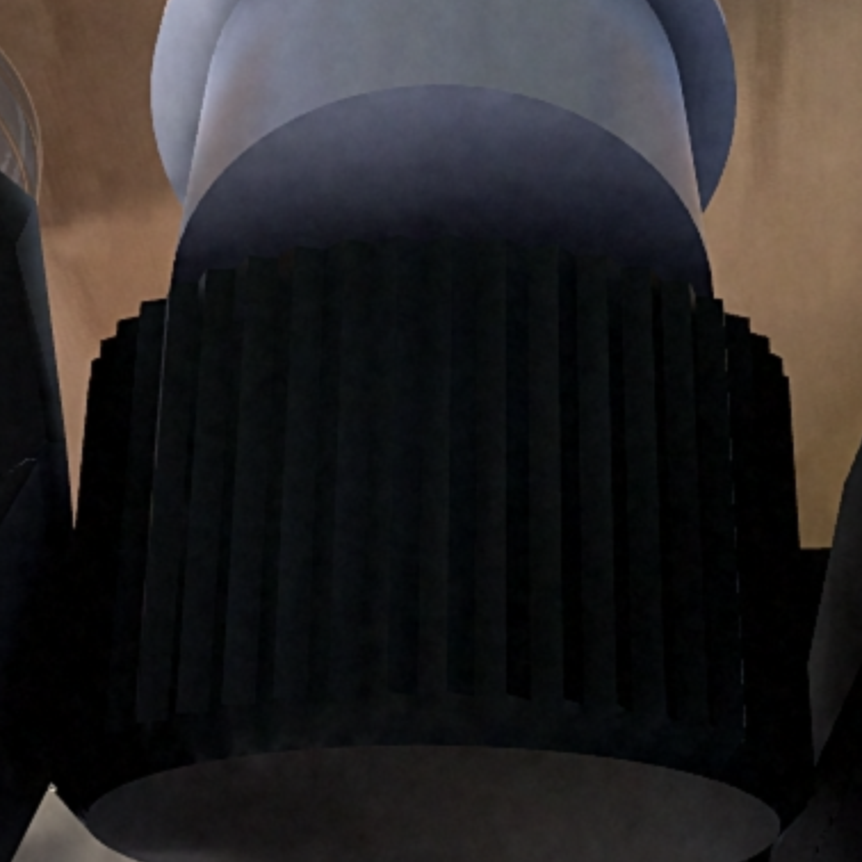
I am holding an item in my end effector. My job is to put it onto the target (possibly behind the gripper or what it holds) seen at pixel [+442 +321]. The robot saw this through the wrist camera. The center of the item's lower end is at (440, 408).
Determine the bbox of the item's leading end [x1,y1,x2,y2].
[91, 234, 789, 533]
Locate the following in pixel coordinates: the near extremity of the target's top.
(444, 82)
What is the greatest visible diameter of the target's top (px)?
540
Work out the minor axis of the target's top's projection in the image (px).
426
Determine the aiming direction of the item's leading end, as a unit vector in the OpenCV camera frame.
[0.00, -0.92, 0.40]
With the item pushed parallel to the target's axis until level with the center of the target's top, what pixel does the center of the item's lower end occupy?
(441, 318)
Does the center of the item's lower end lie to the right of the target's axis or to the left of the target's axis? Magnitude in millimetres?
0.1 mm left
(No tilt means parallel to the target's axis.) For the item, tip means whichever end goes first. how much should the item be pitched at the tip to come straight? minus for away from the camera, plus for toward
-25°
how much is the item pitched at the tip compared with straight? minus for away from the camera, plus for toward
+25°
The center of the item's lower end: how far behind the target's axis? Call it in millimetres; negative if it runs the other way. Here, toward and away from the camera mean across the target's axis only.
-0.1
